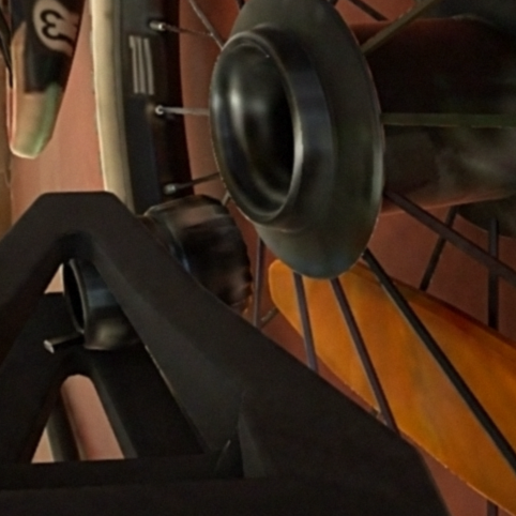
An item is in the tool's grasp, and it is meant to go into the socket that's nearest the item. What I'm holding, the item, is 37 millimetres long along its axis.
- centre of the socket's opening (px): (247, 128)

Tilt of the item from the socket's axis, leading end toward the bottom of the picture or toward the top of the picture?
up
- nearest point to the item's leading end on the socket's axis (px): (217, 131)
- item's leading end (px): (225, 253)
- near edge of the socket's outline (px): (289, 115)
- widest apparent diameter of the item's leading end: 127 px
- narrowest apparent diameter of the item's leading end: 48 px

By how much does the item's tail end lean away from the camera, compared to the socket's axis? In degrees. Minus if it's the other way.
-1
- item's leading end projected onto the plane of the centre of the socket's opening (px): (255, 248)
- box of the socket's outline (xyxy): [211, 43, 292, 217]
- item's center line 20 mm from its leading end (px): (130, 280)
